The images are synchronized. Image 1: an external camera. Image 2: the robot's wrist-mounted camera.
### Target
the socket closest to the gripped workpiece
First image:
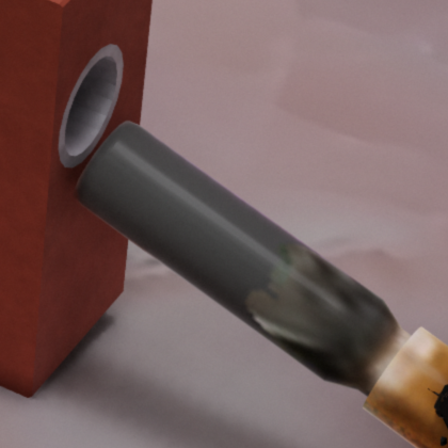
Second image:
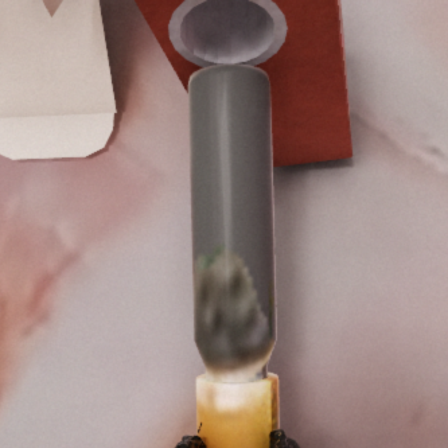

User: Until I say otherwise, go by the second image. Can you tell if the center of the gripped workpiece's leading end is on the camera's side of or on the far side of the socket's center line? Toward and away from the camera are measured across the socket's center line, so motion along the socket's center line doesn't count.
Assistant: far side
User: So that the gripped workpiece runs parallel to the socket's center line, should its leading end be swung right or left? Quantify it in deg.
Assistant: right, 1 deg
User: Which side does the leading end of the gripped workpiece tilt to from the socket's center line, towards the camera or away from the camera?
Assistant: towards
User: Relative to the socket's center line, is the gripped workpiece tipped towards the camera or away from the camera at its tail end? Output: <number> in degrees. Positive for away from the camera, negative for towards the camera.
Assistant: 16
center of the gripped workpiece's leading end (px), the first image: (101, 158)
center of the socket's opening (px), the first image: (91, 106)
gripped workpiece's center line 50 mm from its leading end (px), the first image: (345, 335)
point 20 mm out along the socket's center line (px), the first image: (198, 148)
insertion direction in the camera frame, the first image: [-0.87, -0.35, 0.36]
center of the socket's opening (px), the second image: (227, 33)
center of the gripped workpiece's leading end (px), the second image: (228, 78)
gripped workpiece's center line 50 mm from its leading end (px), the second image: (234, 331)
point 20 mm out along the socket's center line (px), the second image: (227, 128)
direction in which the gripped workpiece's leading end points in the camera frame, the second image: [-0.02, -1.00, 0.01]
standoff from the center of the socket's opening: 3.7 mm
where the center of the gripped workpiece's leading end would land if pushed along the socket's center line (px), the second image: (228, 62)
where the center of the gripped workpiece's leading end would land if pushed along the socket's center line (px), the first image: (82, 150)
